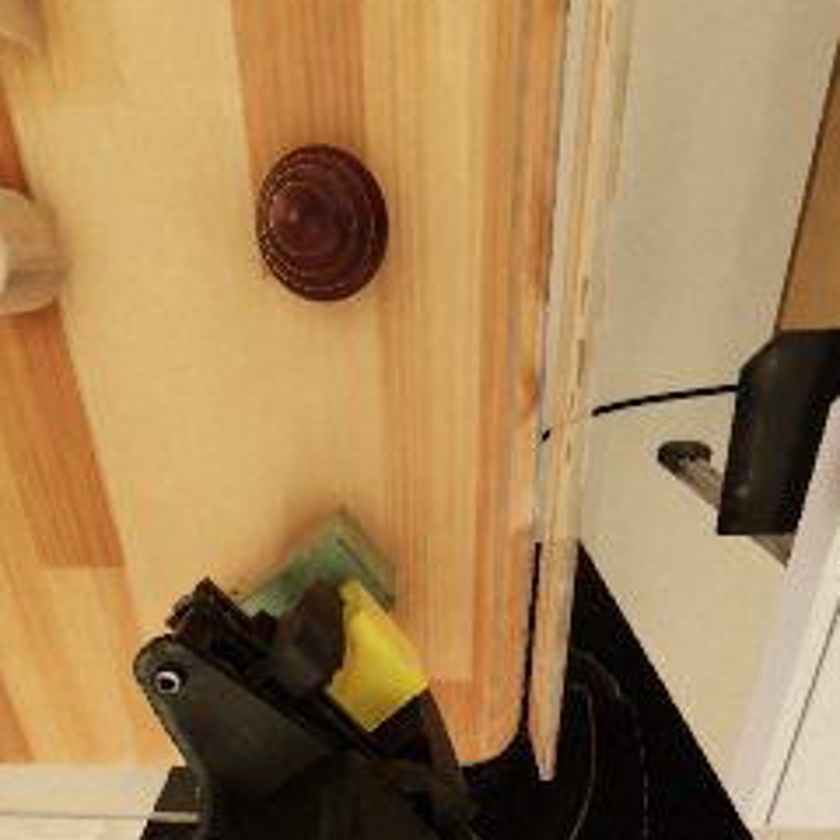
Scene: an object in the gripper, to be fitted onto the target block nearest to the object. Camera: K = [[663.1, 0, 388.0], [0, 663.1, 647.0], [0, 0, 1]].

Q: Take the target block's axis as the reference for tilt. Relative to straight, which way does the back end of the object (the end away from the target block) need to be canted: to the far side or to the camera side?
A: Far side
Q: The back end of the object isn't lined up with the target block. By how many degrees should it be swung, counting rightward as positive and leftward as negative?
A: -9°
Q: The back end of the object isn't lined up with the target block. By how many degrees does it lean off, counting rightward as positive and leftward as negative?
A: +9°
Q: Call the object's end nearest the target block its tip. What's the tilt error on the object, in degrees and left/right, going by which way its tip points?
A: 9° left
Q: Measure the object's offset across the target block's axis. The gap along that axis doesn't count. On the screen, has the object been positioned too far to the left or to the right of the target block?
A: It has been positioned too far to the right.
